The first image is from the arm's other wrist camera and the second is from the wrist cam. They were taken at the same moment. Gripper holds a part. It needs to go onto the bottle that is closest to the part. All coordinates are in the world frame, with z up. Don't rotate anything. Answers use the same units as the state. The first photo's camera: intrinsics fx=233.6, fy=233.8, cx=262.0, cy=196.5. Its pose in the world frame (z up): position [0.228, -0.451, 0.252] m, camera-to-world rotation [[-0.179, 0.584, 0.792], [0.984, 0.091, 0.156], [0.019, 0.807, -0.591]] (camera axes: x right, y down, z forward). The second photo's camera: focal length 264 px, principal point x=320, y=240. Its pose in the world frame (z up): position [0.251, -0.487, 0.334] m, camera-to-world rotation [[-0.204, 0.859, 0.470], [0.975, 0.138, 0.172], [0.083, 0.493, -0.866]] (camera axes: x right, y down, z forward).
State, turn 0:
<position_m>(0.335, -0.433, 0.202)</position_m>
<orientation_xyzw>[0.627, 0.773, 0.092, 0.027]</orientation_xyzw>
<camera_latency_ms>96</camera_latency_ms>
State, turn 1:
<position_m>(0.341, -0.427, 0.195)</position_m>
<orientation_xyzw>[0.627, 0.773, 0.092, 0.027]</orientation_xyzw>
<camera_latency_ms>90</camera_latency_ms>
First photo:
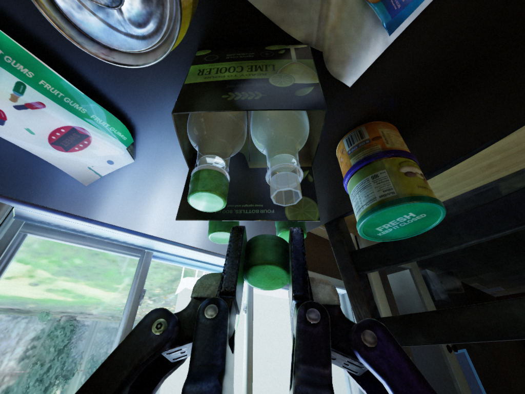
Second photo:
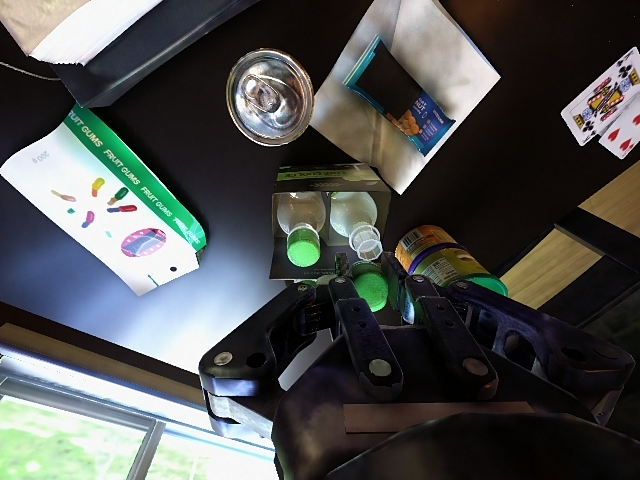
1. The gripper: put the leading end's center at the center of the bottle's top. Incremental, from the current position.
(-0.002, 0.013, -0.037)

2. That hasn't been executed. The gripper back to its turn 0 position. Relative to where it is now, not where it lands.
(-0.006, -0.006, 0.007)
